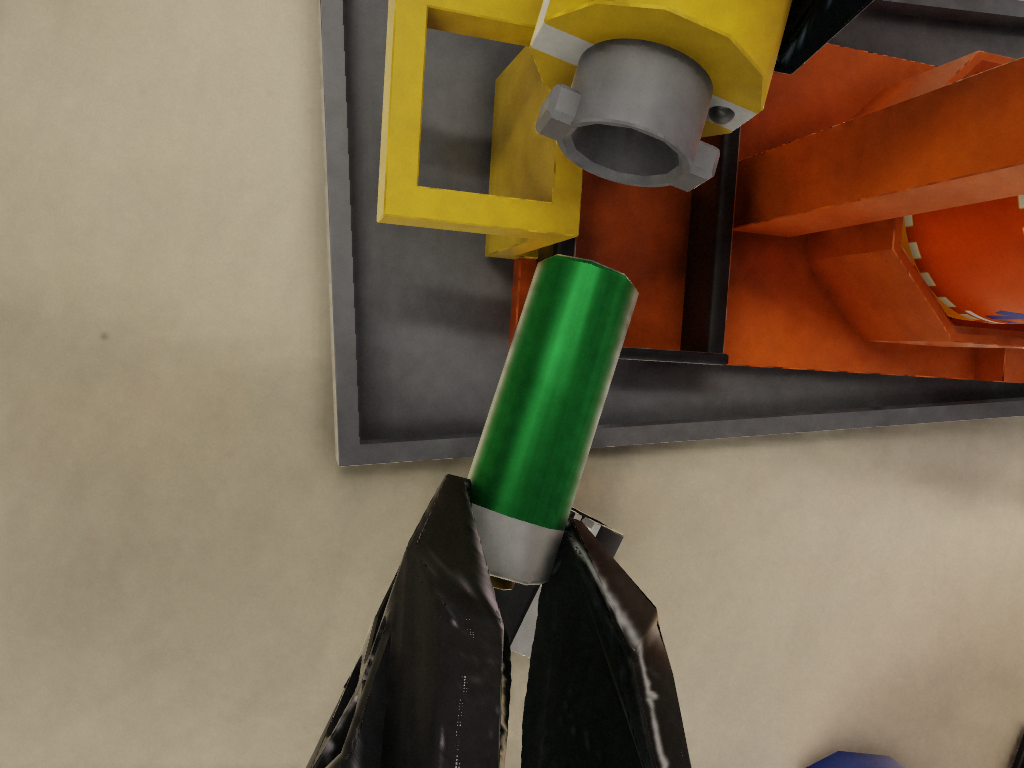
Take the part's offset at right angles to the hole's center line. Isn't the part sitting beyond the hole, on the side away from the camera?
Yes
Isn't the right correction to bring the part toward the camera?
Yes
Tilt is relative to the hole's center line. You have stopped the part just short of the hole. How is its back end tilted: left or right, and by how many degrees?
Left, 2°
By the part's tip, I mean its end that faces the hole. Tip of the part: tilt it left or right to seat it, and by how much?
Left by 2°
